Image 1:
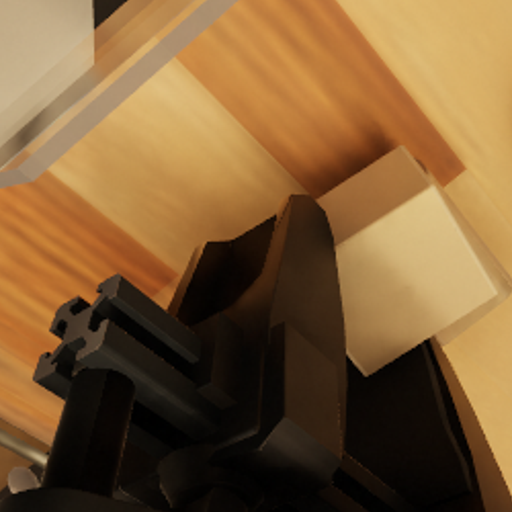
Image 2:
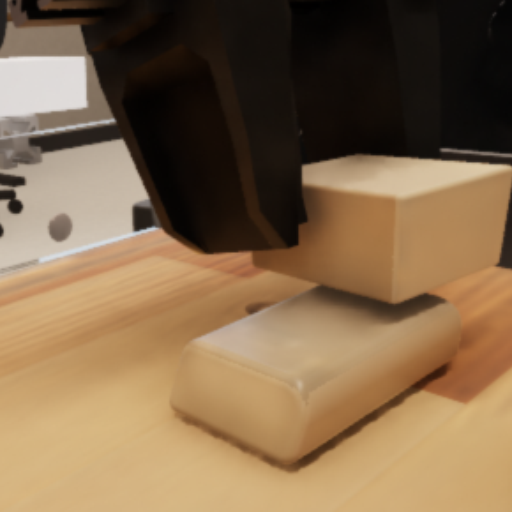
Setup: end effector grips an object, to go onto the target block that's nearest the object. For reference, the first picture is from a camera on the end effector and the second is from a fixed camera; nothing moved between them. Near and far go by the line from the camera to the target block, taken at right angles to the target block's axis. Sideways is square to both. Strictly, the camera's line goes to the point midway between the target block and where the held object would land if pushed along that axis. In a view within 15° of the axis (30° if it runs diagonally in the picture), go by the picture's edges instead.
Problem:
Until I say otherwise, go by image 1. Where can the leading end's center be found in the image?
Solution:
(369, 235)
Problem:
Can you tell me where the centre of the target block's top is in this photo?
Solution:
(435, 273)
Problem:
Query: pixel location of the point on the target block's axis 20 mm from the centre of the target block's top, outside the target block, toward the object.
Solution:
(478, 334)
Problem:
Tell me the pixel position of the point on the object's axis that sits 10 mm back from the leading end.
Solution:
(385, 265)
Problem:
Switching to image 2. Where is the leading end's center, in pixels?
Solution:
(369, 266)
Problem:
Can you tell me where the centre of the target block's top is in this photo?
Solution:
(325, 317)
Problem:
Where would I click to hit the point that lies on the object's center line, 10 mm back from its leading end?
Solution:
(374, 208)
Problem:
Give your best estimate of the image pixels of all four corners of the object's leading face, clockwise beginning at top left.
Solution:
(249, 267), (351, 237), (500, 265), (395, 306)
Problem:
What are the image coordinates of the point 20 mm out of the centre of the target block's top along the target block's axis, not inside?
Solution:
(335, 184)
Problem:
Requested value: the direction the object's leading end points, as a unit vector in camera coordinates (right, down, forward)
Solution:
[0.07, 0.92, 0.40]
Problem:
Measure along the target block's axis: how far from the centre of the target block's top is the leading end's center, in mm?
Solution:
2.1 mm
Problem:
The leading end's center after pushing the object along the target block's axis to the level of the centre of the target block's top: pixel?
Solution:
(368, 278)
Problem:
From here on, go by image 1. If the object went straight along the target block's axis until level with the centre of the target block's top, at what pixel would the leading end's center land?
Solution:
(365, 230)
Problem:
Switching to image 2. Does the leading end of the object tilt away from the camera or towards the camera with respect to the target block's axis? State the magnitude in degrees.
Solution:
1° towards
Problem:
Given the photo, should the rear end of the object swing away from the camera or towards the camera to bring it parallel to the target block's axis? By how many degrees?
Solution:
1° towards
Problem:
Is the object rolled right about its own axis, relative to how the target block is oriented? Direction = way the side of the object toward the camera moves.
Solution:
No
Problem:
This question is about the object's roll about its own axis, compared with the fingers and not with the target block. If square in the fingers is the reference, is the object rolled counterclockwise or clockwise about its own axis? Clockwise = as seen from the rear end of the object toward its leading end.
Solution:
Clockwise
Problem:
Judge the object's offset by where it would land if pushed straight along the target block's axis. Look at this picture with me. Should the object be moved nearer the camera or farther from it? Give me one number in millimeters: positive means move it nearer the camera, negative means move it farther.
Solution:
+19.7 mm
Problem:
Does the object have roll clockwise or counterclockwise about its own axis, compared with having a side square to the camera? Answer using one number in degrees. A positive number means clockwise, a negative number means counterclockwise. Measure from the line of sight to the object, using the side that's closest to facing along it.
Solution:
35
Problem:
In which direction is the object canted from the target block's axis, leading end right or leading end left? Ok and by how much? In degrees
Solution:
1° right
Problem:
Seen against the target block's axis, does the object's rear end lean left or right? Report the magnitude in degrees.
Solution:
1° left
